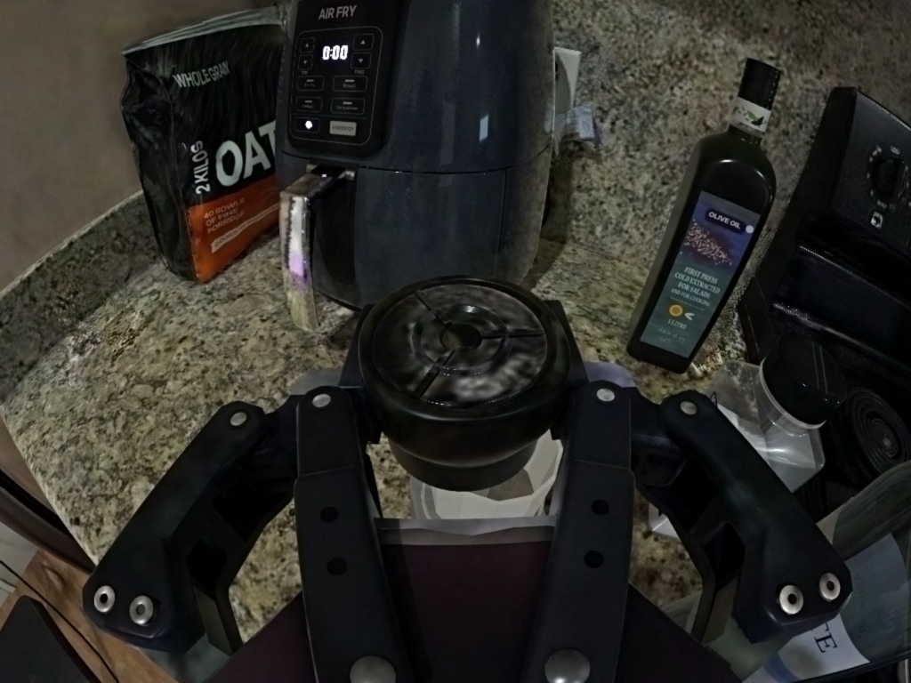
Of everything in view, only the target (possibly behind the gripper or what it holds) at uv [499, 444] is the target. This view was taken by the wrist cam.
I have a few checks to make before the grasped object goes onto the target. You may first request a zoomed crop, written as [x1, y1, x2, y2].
[300, 320, 610, 630]
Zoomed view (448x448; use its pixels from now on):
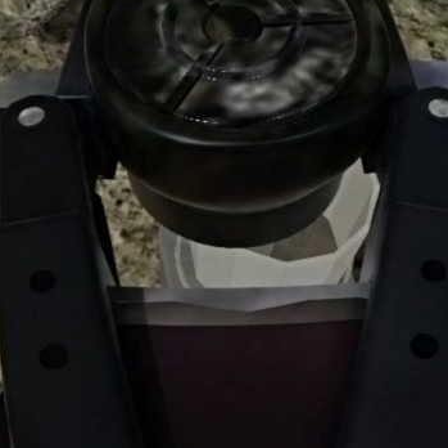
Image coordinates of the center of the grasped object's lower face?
(234, 152)
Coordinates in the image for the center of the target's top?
(288, 180)
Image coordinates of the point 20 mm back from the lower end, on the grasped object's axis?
(233, 93)
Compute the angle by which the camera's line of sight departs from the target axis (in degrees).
32°
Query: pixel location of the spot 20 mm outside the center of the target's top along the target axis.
(303, 126)
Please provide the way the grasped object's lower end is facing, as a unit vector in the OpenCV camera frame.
[0.02, 0.71, 0.70]
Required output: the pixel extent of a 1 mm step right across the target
4.6
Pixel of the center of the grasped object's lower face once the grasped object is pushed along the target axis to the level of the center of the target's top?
(233, 163)
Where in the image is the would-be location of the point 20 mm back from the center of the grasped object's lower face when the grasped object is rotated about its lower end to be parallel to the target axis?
(242, 92)
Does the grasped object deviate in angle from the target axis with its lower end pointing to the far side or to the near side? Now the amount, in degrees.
Far side, 1°
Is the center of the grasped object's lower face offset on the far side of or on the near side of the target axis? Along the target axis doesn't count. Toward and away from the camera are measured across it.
Far side
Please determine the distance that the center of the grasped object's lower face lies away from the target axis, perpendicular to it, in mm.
13 mm
